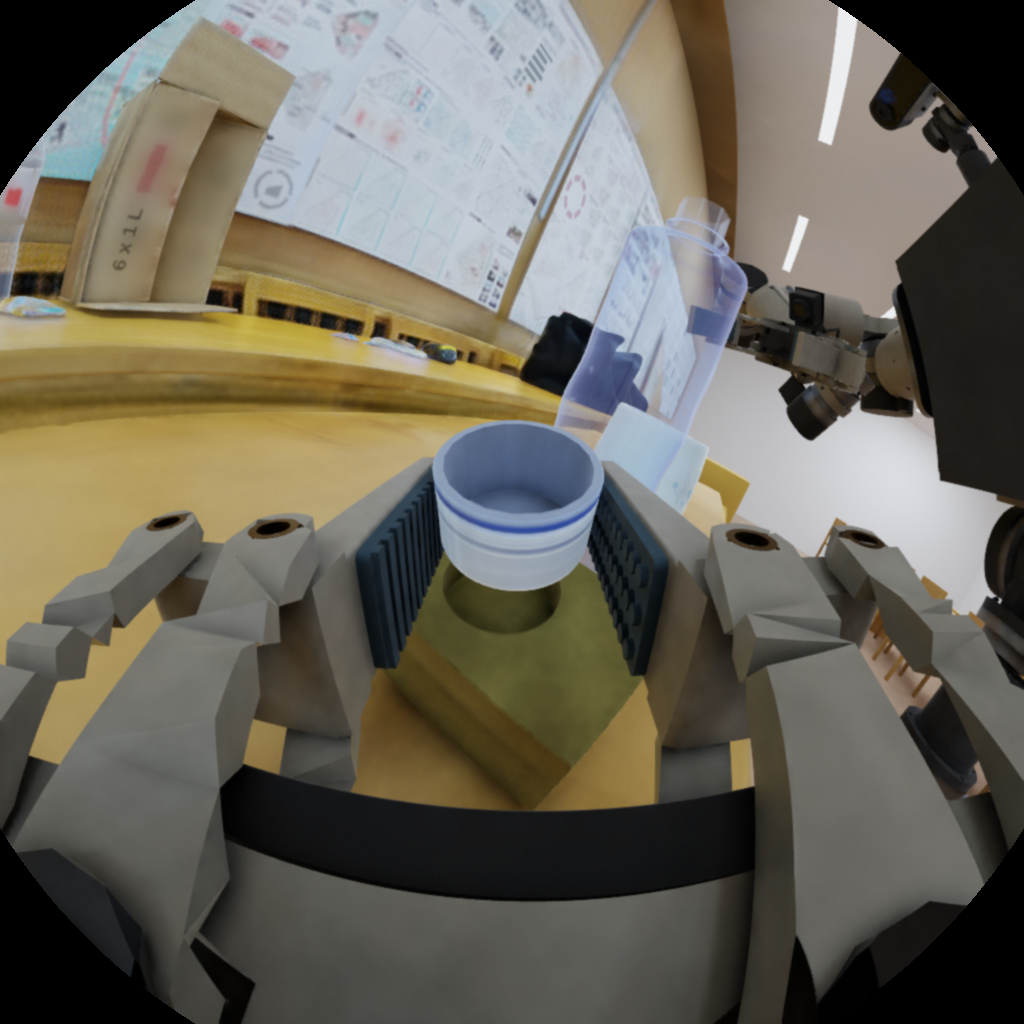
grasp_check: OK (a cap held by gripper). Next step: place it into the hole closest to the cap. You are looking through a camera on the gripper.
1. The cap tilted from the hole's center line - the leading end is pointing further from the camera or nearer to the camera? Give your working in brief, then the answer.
If it were straight, the cap would be seen about 48° from end-on
It's seen about 44° from end-on
Its back end leans 48 - 44 = 4° nearer to the camera, so its leading end points further from the camera
So: further
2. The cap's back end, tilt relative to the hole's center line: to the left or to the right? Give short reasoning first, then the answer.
Leading end at [514, 536]
20 mm back along its center line: [518, 465]
If it were straight, that would be at [525, 462]
The difference has a component of 6.1 px to the left
At about 5.03 px/mm, that's 6.1 / 5.03 = 1.2 mm
Its back end leans asin(1.2 / 20) = 3° that way, so its leading end points to the right
So: left
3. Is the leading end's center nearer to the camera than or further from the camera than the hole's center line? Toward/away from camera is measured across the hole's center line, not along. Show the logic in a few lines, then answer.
Leading end at [514, 536], hole at [502, 584]
Gap along the axis ≈ 34.2 mm
Pushed straight in, it lands at [500, 623]
Its miss has a component of 38.6 px nearer to the camera
Scale that way ≈ 2.58 px/mm
Offset = 38.6 / 2.58 = 15.0 mm
So: nearer
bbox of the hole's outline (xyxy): [442, 543, 560, 633]
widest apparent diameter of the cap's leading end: 143 px
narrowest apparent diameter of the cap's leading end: 103 px
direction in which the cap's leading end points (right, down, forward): [-0.04, 0.74, 0.68]
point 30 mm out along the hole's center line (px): [513, 509]
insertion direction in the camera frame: [-0.11, 0.77, 0.62]
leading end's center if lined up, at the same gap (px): [514, 497]
